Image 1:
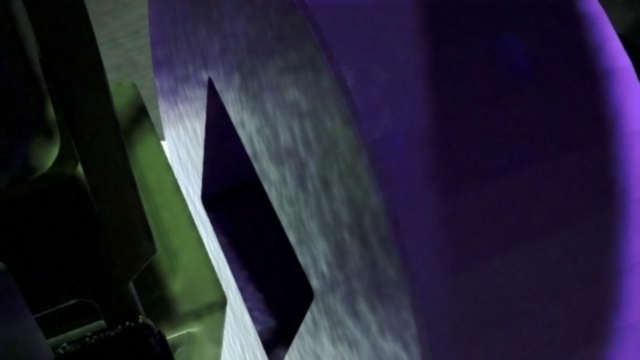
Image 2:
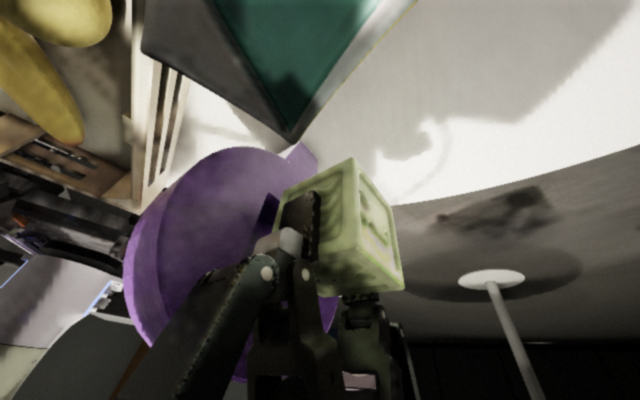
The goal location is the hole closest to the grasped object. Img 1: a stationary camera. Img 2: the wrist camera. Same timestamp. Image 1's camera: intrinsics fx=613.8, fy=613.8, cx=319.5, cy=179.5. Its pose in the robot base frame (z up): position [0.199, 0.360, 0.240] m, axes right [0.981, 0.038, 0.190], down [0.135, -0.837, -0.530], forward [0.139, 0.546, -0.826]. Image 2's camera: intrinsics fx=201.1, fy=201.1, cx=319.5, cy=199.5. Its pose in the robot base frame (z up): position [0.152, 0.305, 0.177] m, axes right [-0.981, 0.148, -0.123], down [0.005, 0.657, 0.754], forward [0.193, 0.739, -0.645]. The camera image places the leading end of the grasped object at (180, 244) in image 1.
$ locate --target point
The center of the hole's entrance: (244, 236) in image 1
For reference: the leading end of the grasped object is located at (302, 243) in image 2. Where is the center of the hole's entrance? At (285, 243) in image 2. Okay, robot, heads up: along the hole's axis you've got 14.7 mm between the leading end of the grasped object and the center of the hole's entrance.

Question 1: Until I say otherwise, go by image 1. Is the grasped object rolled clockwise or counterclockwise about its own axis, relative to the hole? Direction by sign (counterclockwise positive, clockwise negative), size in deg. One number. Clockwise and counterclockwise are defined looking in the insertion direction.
+2

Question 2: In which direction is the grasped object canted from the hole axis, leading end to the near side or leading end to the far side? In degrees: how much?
near side, 1 degree
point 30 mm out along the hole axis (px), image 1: (114, 279)
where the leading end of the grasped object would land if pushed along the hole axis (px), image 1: (242, 224)
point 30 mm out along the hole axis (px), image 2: (319, 233)
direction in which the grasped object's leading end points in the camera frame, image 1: [0.88, -0.28, 0.37]
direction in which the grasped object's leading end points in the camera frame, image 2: [-0.80, 0.32, 0.51]
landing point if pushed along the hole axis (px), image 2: (286, 247)
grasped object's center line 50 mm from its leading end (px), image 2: (372, 223)

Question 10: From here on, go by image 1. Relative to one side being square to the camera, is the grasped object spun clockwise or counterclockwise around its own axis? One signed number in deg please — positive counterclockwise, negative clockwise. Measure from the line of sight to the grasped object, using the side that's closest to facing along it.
+27

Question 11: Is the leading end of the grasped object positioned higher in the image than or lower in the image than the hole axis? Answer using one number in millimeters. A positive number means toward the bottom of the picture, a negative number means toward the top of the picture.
-2.7

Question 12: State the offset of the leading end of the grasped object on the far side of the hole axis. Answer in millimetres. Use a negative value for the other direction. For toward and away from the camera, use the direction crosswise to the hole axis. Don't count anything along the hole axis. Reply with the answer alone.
-1.6

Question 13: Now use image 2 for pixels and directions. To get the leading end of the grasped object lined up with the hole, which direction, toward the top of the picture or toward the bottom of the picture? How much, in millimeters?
up, 3.2 mm

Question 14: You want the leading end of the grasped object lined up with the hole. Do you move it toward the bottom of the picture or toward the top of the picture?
up
